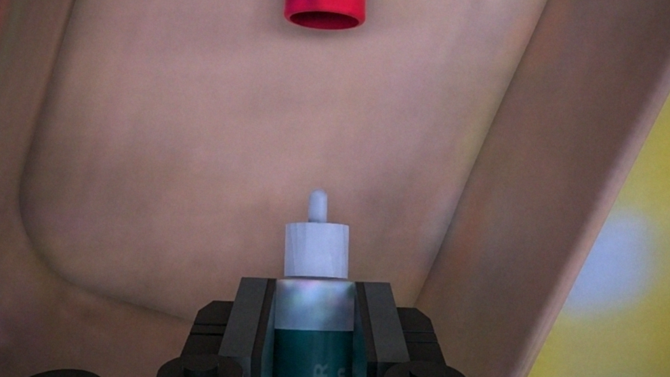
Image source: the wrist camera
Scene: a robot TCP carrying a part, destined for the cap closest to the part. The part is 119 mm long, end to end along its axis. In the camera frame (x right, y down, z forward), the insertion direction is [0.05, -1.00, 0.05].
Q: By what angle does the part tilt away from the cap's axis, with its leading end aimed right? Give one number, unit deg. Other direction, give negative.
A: -1.1
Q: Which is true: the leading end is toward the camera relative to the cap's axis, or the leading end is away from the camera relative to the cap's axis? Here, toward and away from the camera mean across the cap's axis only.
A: Away
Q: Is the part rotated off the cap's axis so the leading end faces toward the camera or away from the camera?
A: Away
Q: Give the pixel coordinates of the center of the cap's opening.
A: [324, 20]
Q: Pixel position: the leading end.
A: [318, 188]
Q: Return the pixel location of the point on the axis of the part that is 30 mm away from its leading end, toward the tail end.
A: [314, 343]
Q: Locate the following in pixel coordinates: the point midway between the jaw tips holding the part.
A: [313, 341]
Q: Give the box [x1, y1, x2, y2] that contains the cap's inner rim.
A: [289, 10, 359, 28]
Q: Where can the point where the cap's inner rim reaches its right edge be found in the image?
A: [359, 21]
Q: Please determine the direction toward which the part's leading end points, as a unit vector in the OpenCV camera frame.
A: [0.02, -0.99, 0.13]
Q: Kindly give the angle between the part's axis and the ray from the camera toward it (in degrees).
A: 82.4 degrees
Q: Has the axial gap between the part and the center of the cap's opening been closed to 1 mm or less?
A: No
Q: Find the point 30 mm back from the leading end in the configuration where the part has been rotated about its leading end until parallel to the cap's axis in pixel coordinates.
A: [311, 341]
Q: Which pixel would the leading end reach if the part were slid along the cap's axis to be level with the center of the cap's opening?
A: [326, 22]
